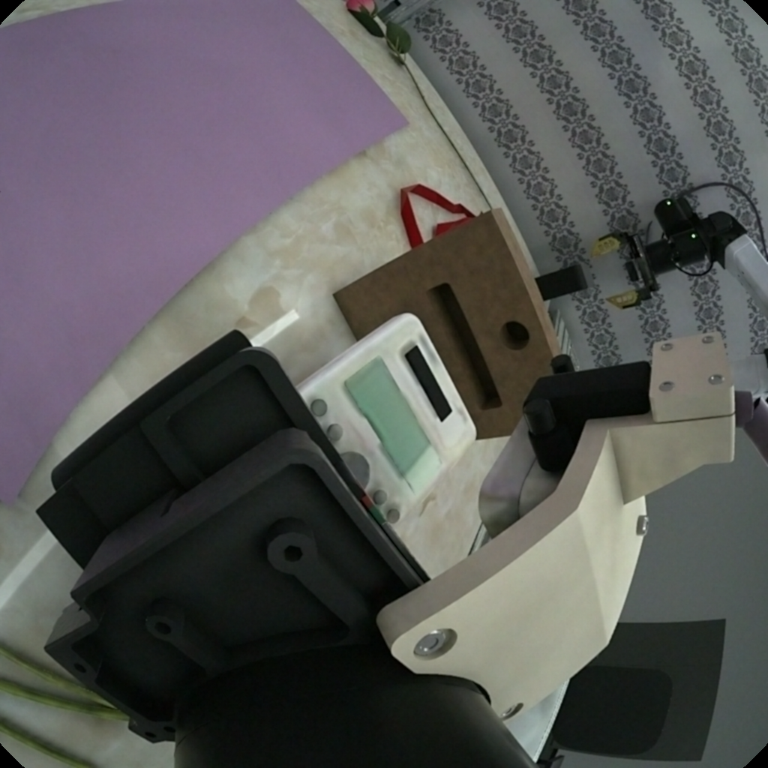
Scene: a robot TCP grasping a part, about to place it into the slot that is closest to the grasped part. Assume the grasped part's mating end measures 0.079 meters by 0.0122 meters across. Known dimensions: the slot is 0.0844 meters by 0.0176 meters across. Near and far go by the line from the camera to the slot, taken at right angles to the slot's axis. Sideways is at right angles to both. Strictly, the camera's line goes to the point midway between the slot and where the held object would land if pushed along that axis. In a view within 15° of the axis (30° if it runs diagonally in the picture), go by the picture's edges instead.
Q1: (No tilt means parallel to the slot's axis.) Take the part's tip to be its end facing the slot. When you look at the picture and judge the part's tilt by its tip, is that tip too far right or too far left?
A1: The tip is too far right.

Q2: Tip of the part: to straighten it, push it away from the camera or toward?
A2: Away

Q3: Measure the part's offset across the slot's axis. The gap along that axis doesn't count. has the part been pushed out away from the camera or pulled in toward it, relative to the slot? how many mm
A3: pulled in toward the camera, 2.1 mm

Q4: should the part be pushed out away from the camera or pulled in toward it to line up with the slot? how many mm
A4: pushed out away from the camera, 2.1 mm

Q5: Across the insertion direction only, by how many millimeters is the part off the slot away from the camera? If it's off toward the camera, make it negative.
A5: -2.1 mm
